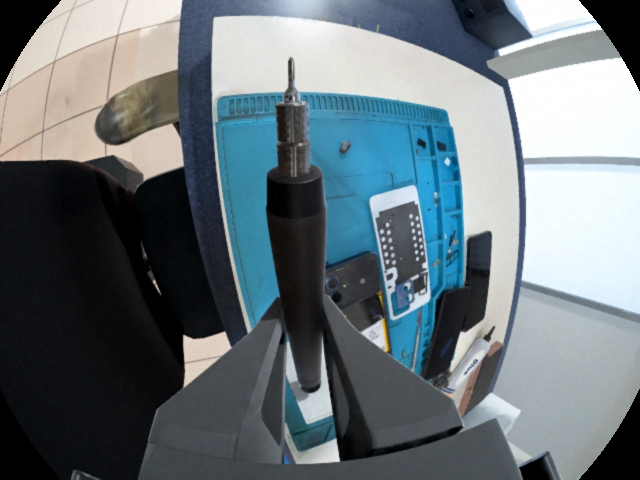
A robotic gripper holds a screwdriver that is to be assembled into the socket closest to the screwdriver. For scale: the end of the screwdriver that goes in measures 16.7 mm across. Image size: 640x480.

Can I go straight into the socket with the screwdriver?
Not yet. Swing the screwdriver's rear end 7° toward the bottom of the picture, pivoting on its leading end. Then guide it straight in.
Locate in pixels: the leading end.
(309, 377)
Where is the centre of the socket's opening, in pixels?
(309, 382)
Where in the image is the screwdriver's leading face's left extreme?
(297, 377)
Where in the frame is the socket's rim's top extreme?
(310, 372)
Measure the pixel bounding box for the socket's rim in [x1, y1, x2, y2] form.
[298, 372, 321, 393]
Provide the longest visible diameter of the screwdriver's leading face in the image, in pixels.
23 px
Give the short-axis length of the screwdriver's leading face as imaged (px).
21 px
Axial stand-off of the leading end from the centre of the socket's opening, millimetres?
Hard to tell from nearly end-on: about 2 to 23 mm. A look from the side would settle it.
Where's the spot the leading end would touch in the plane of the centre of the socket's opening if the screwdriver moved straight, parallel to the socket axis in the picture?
(309, 383)
